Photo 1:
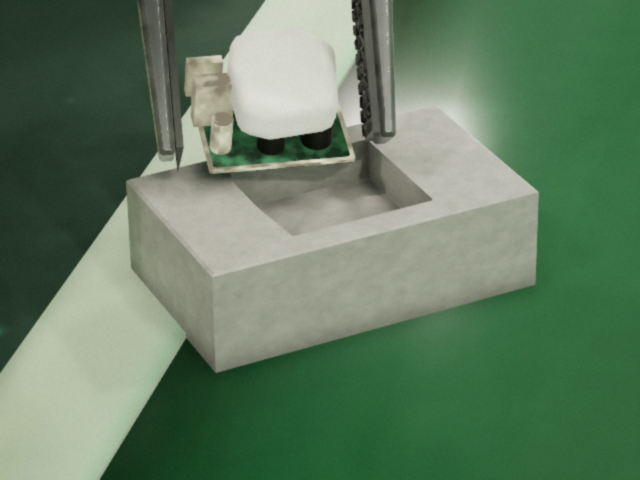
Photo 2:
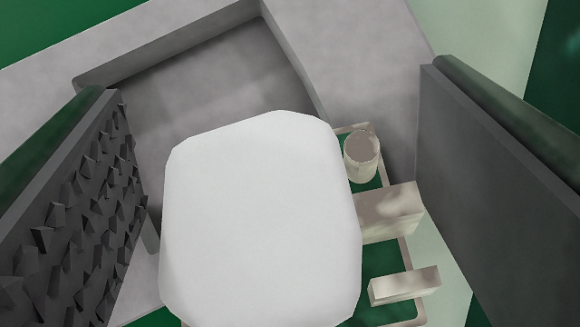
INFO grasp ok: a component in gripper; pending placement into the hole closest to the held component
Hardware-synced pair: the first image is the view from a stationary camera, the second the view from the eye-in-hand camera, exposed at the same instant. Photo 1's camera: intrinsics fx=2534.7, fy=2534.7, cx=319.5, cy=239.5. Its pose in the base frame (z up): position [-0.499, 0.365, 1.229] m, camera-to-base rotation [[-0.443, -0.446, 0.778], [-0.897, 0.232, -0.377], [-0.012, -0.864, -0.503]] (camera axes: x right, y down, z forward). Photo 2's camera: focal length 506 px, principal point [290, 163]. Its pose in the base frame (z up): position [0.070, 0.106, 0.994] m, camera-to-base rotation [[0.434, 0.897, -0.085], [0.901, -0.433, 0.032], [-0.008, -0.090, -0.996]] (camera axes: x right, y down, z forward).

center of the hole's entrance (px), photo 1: [328, 186]
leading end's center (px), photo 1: [267, 122]
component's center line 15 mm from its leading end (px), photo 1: [271, 83]
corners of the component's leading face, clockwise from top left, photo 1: [181, 82], [327, 71], [355, 163], [204, 176]
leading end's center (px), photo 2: [290, 239]
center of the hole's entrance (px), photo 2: [208, 119]
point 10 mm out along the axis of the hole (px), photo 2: [199, 109]
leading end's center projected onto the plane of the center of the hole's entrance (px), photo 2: [291, 237]
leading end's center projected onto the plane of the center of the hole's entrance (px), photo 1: [267, 147]

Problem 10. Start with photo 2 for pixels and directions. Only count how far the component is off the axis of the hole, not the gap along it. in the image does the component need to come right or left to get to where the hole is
left

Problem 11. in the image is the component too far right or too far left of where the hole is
too far right

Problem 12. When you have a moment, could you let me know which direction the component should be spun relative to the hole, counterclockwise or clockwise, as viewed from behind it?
Counterclockwise

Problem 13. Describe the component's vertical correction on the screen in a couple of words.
Move it up

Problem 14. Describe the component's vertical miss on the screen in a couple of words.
Too far down

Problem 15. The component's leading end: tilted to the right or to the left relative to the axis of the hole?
right

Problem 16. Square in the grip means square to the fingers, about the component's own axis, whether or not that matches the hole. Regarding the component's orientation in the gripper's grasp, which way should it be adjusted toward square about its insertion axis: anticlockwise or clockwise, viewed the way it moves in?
Clockwise

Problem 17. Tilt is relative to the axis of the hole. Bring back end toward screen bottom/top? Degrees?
Toward screen bottom, 16°

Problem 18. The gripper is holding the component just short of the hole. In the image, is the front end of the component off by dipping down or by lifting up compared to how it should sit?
down

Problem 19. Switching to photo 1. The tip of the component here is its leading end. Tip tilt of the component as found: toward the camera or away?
As found, the tip is tilted 16° away from the camera.

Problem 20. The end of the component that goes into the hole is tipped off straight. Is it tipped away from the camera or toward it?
away

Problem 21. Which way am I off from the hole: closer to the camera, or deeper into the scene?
Deeper into the scene.

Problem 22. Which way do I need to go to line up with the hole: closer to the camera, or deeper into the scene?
Closer to the camera.
